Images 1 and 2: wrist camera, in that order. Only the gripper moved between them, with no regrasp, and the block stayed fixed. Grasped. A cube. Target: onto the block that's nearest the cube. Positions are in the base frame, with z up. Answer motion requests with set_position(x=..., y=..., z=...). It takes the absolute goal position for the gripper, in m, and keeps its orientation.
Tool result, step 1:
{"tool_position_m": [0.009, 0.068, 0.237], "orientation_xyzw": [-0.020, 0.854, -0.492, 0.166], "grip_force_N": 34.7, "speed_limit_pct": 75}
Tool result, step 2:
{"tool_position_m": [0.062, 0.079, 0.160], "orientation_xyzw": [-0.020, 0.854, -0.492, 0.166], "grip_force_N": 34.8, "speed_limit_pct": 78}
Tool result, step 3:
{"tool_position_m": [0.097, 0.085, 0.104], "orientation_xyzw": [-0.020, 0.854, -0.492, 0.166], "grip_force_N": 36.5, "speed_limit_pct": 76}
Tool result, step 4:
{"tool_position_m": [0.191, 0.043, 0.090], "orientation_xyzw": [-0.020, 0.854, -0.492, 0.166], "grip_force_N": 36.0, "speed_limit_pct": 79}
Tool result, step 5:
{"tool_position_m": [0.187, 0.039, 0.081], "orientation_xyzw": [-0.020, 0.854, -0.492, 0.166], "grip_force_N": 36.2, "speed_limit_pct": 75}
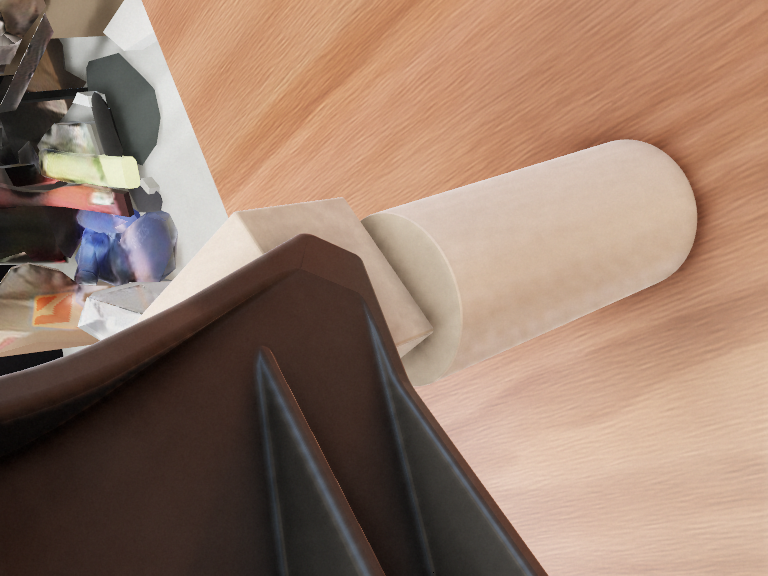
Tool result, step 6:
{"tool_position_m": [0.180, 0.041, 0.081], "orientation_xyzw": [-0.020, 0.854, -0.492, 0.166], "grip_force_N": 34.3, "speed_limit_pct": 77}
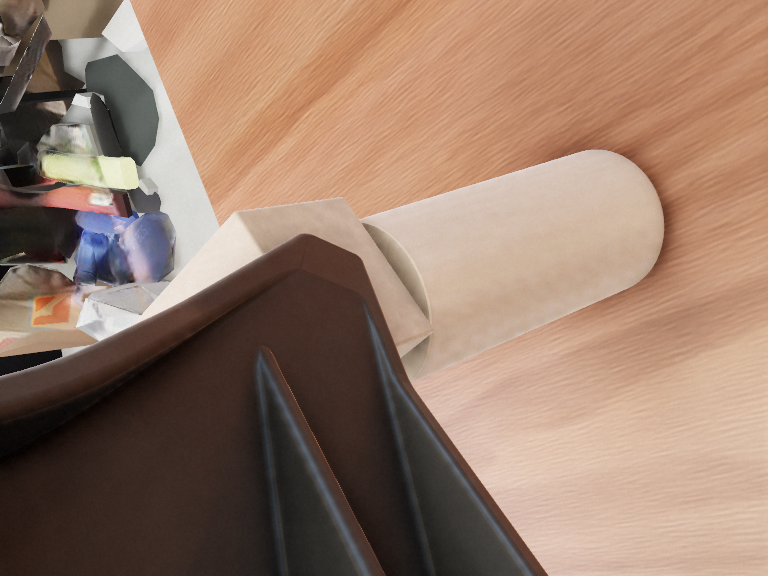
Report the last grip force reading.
34.3 N
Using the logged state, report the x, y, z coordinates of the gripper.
[0.180, 0.041, 0.081]
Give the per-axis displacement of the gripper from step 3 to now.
[0.083, -0.044, -0.023]
